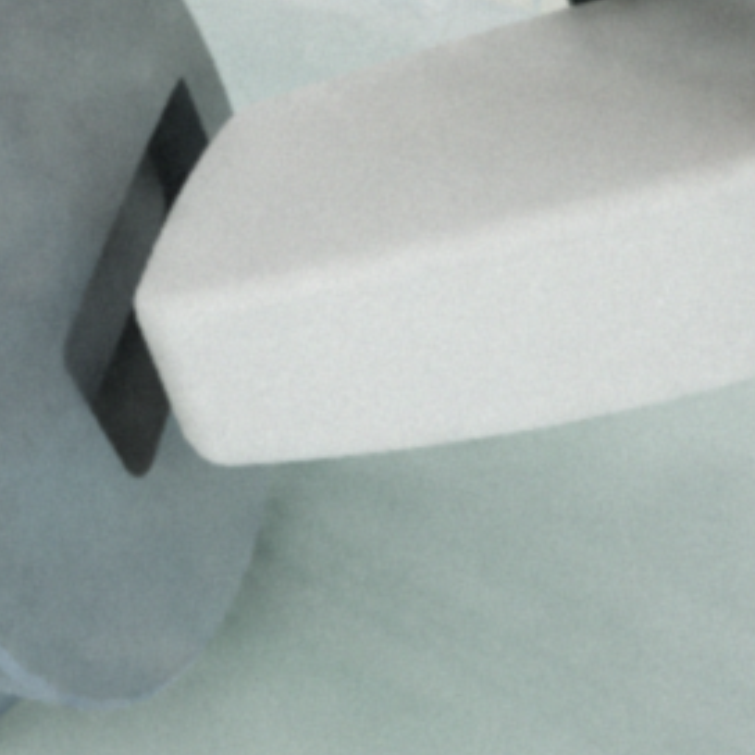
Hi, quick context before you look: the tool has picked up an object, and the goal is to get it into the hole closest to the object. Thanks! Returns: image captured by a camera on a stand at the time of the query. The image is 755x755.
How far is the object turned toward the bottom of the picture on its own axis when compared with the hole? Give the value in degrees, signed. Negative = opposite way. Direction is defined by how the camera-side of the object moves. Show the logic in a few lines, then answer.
Across its leading end, its midline runs from (181, 177) to (229, 318)
Matched to the hole, that would run from (178, 183) to (231, 310)
So it's rolled about 9° toward the top of the picture
=> -9

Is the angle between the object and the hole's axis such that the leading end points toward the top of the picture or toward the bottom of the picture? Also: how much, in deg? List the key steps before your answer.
Leading end at (207, 250)
50 mm back along its center line: (632, 149)
If it were straight, that would be at (634, 161)
The difference has a component of 12.6 px toward the top of the picture
At about 10.18 px/mm, that's 12.6 / 10.18 = 1.2 mm
Its rear end leans asin(1.2 / 50) = 1° that way, so its leading end points toward the bottom of the picture
=> Down, 1°

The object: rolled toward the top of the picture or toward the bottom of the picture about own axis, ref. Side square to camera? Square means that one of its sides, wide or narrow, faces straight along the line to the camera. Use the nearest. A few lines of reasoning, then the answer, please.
Across its leading end, its midline runs from (181, 177) to (229, 318)
Square to the camera, that would run from (190, 172) to (222, 329)
So it's rolled about 24° toward the bottom of the picture
=> Down
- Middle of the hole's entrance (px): (170, 241)
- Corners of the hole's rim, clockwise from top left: (179, 68), (227, 187), (140, 501), (54, 346)
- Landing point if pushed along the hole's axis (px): (173, 257)
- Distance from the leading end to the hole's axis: 1.8 mm
